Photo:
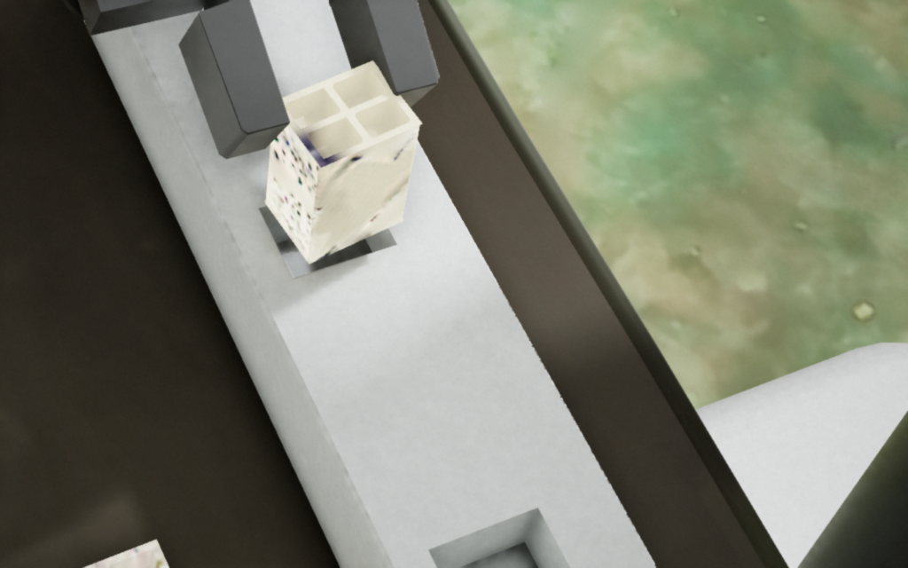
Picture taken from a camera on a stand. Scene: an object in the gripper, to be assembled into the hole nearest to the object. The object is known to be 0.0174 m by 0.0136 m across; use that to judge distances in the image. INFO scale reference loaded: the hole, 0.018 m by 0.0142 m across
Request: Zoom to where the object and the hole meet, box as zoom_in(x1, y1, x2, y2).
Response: zoom_in(170, 100, 440, 370)
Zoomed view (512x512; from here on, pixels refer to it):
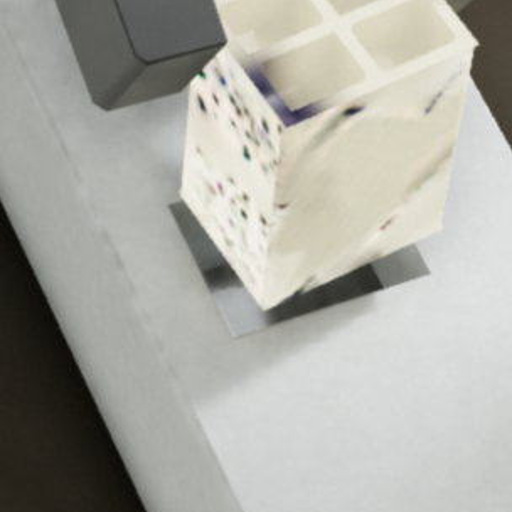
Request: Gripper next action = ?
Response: Turn the object 8° clockwise, as seen from its top. Shift the object 0.7 mm left and 1.4 mm farther from the camera. Then guide it straight in.
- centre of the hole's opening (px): (299, 239)
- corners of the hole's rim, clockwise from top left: (167, 205), (362, 145), (431, 274), (233, 337)
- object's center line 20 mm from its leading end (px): (332, 56)
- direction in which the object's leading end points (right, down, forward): [-0.14, 0.56, 0.82]
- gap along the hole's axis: 6.4 mm
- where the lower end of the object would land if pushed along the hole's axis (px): (305, 254)
